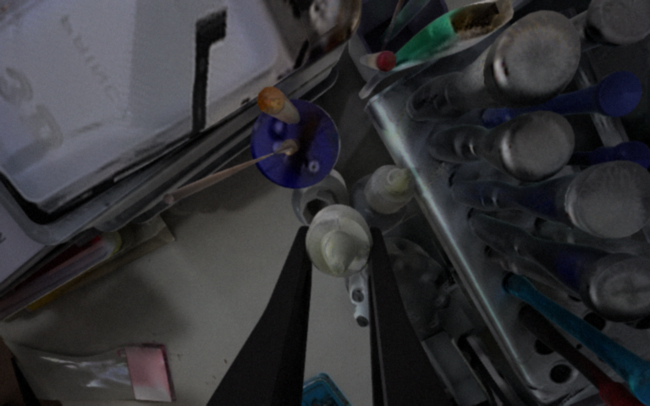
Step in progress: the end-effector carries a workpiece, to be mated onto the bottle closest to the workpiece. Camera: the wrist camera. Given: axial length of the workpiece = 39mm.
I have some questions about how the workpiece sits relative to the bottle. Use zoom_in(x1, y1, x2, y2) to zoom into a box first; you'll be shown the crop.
zoom_in(270, 140, 430, 300)
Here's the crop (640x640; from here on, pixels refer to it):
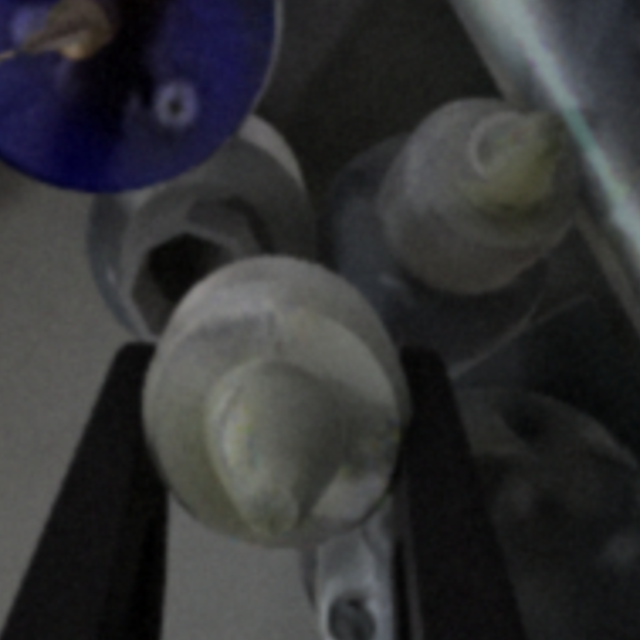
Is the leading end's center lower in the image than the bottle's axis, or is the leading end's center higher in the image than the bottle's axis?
Higher
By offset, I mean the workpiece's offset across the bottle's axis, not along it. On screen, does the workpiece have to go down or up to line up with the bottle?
Down
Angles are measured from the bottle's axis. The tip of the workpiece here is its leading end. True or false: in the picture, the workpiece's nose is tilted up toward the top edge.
False
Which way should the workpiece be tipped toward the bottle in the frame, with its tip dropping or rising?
rising
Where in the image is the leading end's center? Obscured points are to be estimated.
(276, 369)
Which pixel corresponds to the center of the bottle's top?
(189, 291)
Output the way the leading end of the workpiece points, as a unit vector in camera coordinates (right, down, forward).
[0.07, -0.13, 0.99]
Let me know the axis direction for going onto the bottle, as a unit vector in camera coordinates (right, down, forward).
[0.06, -0.20, 0.98]
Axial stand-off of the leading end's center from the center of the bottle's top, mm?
Can't tell exactly when looking along the axis: probably 35 to 52 mm. A side view would help.
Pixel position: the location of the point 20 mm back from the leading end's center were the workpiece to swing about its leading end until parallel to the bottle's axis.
(273, 442)
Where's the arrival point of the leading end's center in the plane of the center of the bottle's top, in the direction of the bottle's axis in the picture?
(279, 281)
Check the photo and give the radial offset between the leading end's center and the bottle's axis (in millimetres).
11.6
